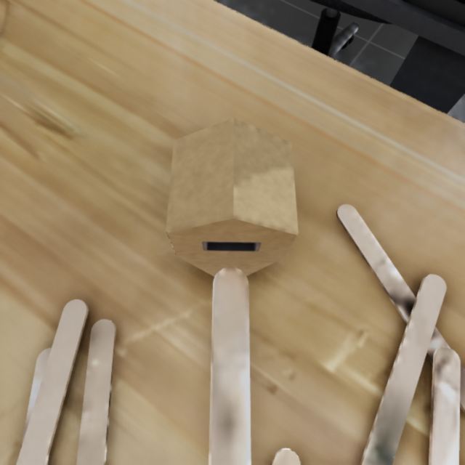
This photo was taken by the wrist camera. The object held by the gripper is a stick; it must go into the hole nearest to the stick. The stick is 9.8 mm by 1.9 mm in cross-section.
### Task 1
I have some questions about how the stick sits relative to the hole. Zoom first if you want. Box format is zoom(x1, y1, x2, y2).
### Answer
zoom(90, 180, 350, 440)
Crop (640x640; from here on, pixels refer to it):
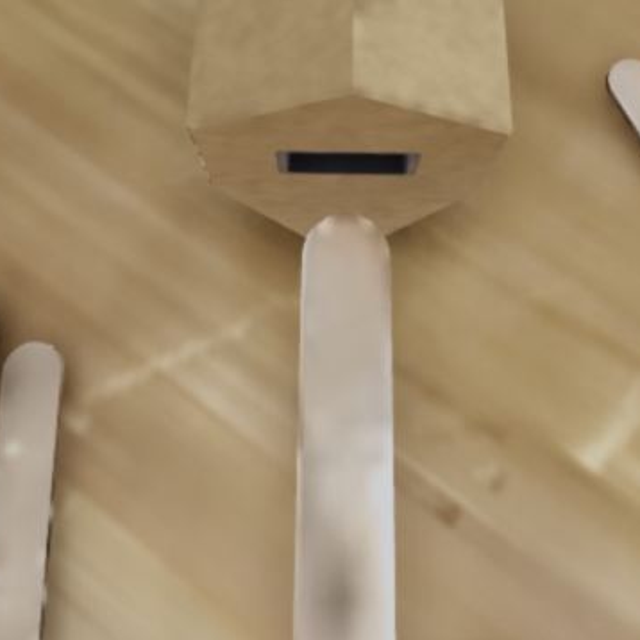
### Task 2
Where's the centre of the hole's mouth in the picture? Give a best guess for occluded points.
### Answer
(347, 163)
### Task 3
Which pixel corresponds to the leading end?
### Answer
(347, 214)
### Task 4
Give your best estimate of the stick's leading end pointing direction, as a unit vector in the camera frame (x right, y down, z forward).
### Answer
[0.00, -0.94, 0.33]
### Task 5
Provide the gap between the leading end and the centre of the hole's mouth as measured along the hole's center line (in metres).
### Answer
0.0085 m
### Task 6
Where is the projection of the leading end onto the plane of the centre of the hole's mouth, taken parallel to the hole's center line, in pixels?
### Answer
(347, 143)
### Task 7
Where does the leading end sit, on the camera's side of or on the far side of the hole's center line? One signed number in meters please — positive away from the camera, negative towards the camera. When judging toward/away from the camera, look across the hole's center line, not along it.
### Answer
-0.0070
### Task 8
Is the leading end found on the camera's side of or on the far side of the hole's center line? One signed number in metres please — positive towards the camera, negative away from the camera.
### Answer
0.0070
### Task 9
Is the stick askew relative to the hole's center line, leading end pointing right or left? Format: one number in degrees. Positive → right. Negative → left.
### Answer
0
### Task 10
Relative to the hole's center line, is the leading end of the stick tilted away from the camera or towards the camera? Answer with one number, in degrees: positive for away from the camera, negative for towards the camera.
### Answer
-3
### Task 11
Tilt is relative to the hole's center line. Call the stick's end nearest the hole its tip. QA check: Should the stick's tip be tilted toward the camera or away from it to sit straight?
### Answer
The tip should be tilted 3° away from the camera.
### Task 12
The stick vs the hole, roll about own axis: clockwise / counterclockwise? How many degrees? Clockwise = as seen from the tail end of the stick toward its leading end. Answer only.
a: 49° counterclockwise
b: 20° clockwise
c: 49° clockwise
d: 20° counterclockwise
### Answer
b
